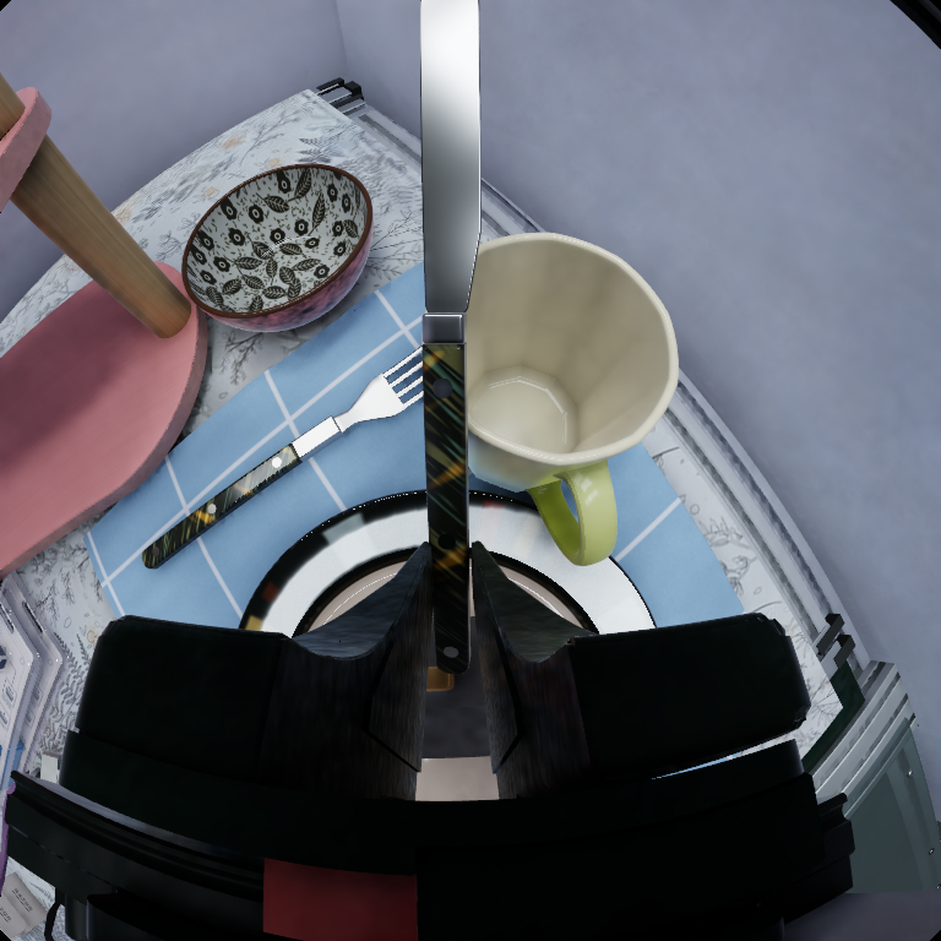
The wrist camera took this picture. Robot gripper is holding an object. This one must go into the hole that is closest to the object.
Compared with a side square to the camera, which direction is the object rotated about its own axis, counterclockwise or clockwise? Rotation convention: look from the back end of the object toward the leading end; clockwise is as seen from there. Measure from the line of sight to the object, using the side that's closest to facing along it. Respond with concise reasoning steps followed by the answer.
Across its leading end, its midline runs from (441, 667) to (466, 669)
Square to the camera, that would run from (441, 668) to (466, 667)
So it's rolled about 10° clockwise
Answer: clockwise
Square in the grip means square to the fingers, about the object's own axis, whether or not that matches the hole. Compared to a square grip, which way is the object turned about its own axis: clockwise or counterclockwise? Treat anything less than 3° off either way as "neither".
clockwise
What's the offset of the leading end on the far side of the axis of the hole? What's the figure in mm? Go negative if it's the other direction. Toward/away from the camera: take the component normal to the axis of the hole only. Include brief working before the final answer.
Leading end at (453, 668), hole at (430, 678)
Gap along the axis ≈ 3.7 mm
Pushed straight in, it lands at (453, 674)
Its miss has a component of 3.2 px farther from the camera
Scale that way ≈ 1.86 px/mm
Offset = 3.2 / 1.86 = 1.7 mm
Answer: 1.7
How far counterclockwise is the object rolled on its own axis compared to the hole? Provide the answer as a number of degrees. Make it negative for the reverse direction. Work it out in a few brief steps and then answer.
Across its leading end, its midline runs from (441, 667) to (466, 669)
Matched to the hole, that would run from (441, 668) to (466, 667)
So it's rolled about 10° clockwise
Answer: -10
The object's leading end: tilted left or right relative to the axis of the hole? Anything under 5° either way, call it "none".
none
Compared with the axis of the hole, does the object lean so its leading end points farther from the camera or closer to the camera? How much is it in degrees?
1° farther
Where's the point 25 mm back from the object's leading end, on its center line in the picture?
(451, 619)
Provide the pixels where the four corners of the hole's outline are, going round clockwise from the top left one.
(411, 669), (449, 668), (449, 688), (410, 689)
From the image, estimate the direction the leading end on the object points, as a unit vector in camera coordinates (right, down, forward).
[0.00, 0.93, 0.37]
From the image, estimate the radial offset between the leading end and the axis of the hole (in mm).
9.3
